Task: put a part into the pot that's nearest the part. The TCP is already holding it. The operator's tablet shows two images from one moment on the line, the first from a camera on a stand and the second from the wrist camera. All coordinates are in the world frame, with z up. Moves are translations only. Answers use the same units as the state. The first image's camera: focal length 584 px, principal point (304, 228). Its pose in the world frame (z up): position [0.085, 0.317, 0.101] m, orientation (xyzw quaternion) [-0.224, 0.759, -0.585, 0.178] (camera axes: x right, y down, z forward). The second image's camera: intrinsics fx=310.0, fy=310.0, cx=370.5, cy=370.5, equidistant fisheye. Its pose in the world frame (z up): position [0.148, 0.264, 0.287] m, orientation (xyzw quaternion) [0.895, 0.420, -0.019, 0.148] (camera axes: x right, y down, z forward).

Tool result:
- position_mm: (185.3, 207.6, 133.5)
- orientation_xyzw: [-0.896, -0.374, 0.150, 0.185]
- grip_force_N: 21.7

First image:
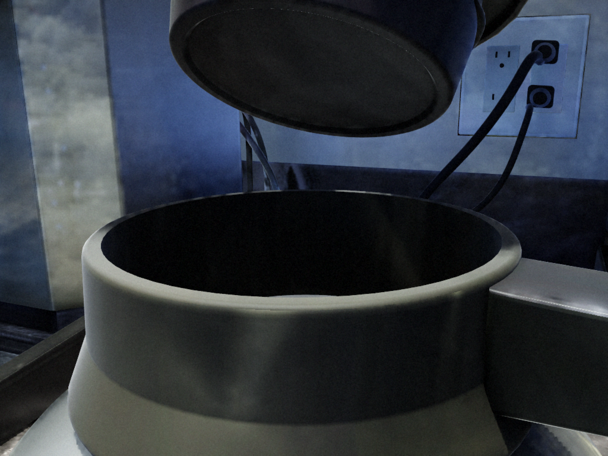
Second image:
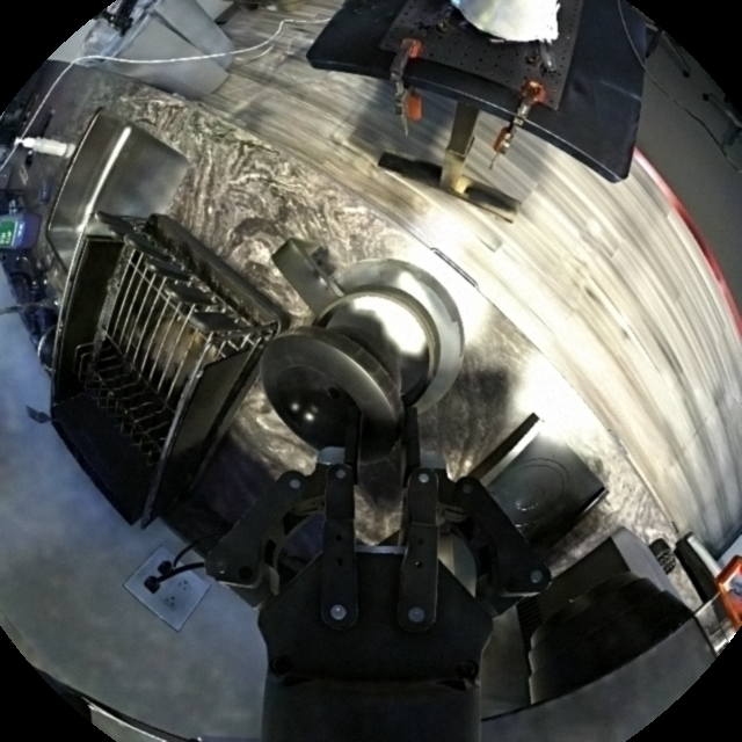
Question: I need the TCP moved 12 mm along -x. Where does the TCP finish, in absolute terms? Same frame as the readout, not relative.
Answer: (173.3, 207.6, 133.5)
